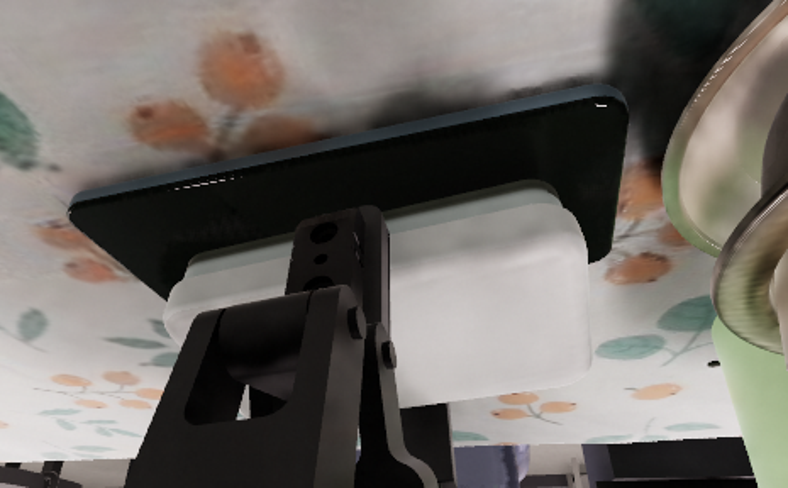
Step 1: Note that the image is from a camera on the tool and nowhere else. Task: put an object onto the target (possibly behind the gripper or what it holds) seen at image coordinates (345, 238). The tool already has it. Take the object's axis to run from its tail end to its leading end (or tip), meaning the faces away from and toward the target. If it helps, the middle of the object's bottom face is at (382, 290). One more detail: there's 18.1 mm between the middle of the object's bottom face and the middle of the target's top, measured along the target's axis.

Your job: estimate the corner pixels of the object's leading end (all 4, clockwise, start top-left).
(177, 257), (555, 172), (569, 320), (264, 370)
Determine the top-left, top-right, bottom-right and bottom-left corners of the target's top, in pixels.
(51, 211), (636, 93), (611, 263), (184, 318)
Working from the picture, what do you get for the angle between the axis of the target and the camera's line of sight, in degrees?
55°
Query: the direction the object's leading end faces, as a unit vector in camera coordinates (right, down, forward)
[0.03, -0.69, 0.72]
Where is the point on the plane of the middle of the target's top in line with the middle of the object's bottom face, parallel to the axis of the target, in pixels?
(381, 240)
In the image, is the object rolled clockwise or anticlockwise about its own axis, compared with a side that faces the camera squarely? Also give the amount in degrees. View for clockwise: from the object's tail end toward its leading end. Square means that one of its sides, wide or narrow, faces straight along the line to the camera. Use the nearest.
anticlockwise, 16°
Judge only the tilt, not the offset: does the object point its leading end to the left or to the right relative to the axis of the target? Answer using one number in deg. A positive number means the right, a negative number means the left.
1
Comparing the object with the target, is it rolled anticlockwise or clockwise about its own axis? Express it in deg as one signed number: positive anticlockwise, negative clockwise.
1
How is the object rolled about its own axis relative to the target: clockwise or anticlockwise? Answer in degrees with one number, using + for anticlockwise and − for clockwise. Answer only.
1
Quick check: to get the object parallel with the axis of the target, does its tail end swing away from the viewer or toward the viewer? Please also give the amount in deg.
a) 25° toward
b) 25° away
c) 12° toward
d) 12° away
d
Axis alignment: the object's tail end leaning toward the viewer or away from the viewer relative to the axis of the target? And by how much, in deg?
toward, 12°
